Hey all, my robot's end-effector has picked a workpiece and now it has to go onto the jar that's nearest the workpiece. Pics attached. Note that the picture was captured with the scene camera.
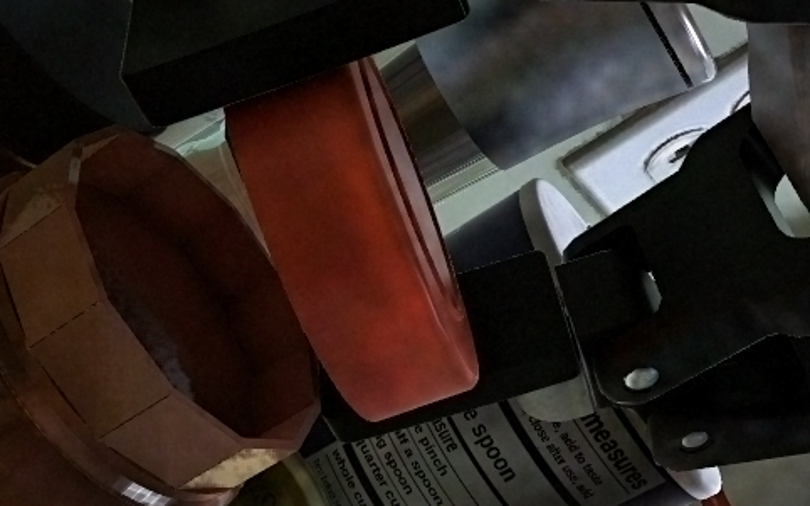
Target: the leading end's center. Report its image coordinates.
(305, 223)

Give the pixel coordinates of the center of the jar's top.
(207, 284)

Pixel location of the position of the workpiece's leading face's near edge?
(269, 257)

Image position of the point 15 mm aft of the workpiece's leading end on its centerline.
(412, 183)

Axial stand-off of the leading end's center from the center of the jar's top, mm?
14 mm

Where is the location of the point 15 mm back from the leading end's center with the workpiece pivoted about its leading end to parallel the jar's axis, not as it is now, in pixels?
(398, 162)

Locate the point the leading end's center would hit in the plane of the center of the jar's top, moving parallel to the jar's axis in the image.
(222, 277)

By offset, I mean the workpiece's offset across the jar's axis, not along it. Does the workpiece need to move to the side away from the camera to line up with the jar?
No

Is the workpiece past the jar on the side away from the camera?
Yes

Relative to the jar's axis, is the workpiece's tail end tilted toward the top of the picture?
no

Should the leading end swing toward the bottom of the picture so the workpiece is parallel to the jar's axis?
yes

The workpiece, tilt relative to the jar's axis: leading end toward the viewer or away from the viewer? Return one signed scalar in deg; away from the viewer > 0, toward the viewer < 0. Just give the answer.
-9

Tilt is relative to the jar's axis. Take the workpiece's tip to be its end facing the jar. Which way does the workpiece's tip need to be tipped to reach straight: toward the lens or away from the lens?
Away from the lens, by 9°.

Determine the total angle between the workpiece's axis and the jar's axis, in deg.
15°
